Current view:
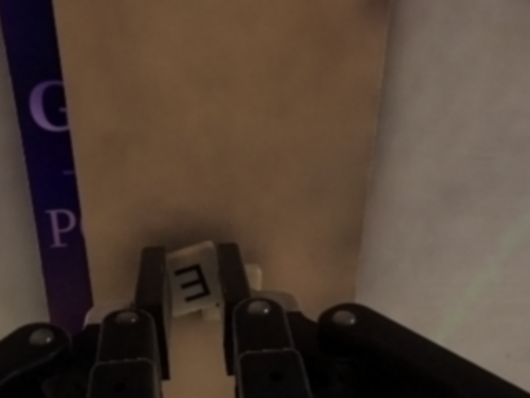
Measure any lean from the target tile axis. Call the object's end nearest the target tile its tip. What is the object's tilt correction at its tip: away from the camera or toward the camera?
The tip needs 6° toward the camera.

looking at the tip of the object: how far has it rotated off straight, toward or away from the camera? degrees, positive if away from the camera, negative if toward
+6°

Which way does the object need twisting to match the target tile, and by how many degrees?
Clockwise, 17°

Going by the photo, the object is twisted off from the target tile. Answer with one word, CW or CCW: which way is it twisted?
CCW

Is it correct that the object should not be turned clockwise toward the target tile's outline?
No

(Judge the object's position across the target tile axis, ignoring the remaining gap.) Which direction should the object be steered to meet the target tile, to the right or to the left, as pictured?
It should be steered to the right.

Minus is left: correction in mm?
11 mm

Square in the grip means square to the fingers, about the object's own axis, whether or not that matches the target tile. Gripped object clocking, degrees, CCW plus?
+16°

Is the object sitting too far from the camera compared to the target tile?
No

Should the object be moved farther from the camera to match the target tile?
Yes

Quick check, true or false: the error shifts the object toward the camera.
True
